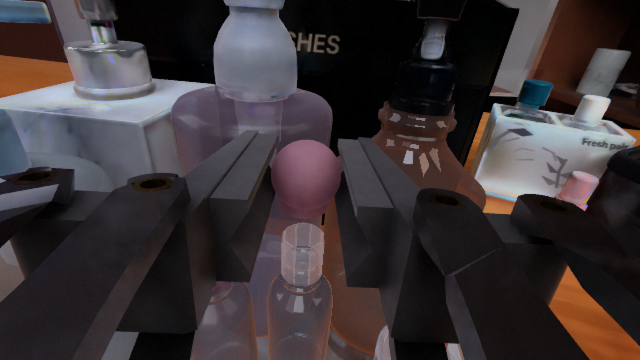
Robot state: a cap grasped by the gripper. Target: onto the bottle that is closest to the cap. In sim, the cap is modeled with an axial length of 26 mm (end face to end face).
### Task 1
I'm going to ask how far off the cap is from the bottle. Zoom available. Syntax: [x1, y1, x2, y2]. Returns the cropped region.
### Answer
[200, 120, 360, 280]
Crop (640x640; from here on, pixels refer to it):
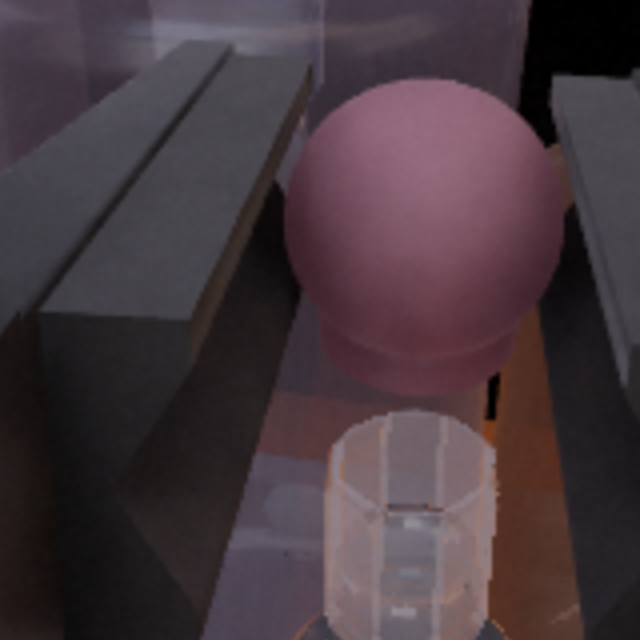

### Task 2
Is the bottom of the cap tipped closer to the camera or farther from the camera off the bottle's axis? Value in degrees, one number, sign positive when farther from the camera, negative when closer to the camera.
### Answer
4

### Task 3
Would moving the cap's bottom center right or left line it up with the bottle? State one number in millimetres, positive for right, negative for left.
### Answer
0.2

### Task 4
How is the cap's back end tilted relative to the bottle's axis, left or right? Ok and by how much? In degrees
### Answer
1° right
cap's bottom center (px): (418, 330)
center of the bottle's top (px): (414, 461)
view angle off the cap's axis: 51°
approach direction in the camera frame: [-0.06, 0.86, 0.50]
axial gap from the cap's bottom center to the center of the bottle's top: 16.5 mm
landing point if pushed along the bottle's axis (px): (412, 461)
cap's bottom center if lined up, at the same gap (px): (420, 330)
